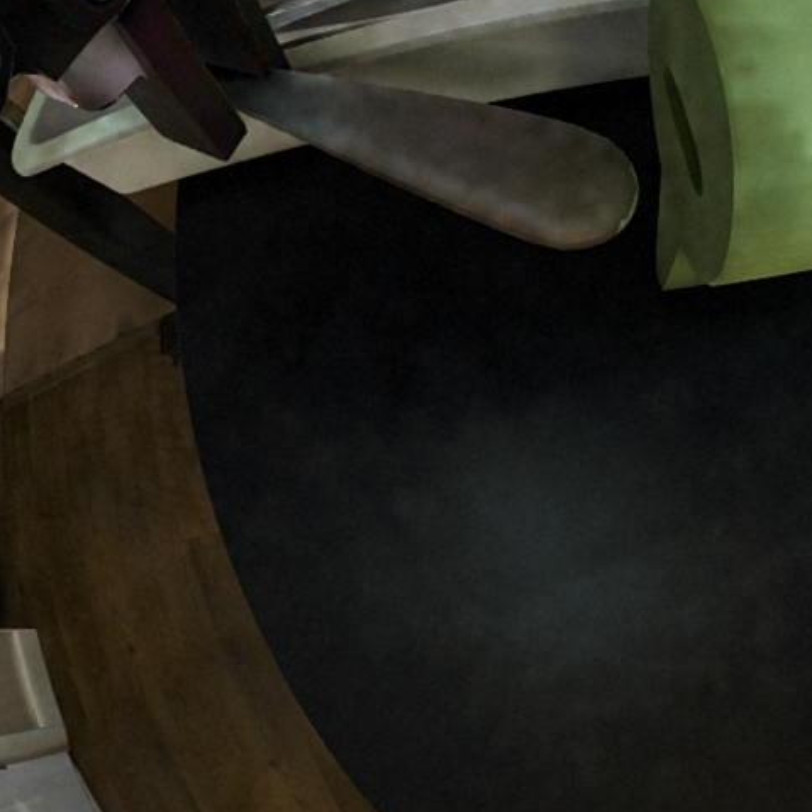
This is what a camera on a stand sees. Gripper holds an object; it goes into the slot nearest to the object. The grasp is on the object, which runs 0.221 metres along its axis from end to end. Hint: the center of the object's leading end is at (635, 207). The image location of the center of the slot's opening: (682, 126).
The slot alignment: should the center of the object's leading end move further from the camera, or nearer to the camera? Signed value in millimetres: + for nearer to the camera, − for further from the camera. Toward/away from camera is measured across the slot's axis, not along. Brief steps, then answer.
Leading end at (635, 207), slot at (682, 126)
Gap along the axis ≈ 8.2 mm
Pushed straight in, it lands at (689, 200)
Its miss has a component of 2.9 px further from the camera
Scale that way ≈ 1.5 px/mm
Offset = 2.9 / 1.5 = 1.9 mm
=> 1.9
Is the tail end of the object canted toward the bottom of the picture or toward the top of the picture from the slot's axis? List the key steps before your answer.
Leading end at (635, 207)
50 mm back along its center line: (344, 114)
If it were straight, that would be at (316, 252)
The difference has a component of 134.0 px toward the top of the picture
At about 6.1 px/mm, that's 134.0 / 6.1 = 22.0 mm
Its tail end leans asin(22.0 / 50) = 26° that way, so its leading end points toward the bottom of the picture
=> Up
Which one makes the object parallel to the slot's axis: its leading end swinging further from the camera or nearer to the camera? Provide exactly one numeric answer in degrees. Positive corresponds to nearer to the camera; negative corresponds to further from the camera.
-9
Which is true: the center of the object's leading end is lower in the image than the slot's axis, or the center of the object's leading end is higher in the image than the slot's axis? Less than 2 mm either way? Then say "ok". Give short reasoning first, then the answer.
Leading end at (635, 207), slot at (682, 126)
Gap along the axis ≈ 8.2 mm
Pushed straight in, it lands at (689, 200)
Its miss has a component of 74.5 px toward the bottom of the picture
Scale that way ≈ 6.9 px/mm
Offset = 74.5 / 6.9 = 10.8 mm
=> Lower
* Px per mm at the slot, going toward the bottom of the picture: 7.0
